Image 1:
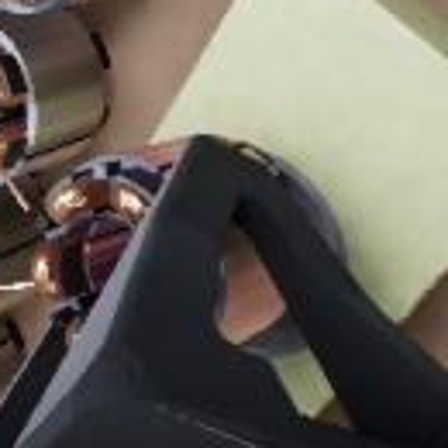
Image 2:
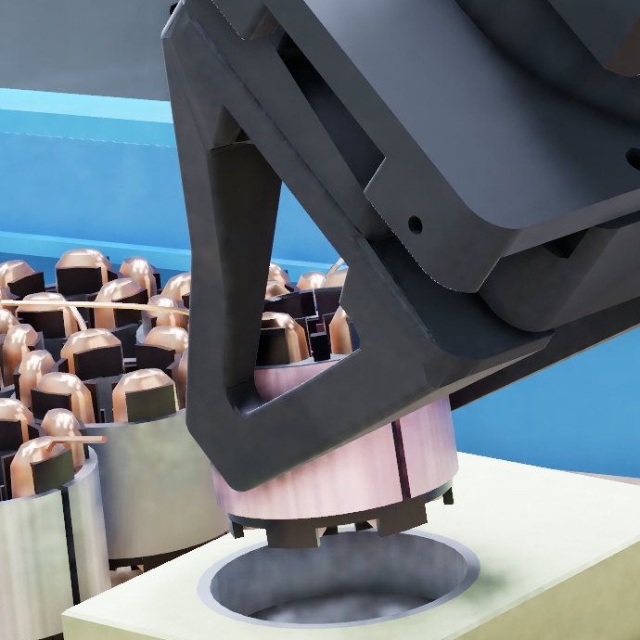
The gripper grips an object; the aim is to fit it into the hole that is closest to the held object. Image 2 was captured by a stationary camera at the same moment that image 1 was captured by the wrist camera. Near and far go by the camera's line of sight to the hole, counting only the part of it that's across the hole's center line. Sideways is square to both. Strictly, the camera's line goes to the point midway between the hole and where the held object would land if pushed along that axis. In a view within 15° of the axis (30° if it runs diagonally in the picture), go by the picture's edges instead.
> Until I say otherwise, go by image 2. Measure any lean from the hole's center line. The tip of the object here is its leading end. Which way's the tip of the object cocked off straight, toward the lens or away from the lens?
Toward

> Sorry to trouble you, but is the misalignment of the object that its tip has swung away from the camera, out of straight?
No

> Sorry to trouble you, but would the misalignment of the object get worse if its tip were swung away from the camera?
No

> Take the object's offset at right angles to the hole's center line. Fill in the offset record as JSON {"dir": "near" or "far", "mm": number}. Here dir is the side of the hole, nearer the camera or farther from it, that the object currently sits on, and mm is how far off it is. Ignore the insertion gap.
{"dir": "far", "mm": 7.0}

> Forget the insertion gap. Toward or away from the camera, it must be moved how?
Toward the camera

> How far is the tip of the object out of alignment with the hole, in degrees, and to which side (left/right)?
4 degrees, right

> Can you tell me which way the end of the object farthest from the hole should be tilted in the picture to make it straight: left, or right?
Right

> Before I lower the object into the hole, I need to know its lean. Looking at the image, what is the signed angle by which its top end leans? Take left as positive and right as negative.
4°

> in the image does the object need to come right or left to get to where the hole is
left

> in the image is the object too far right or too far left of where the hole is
too far right

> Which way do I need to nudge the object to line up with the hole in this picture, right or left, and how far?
Left, 1.4 mm
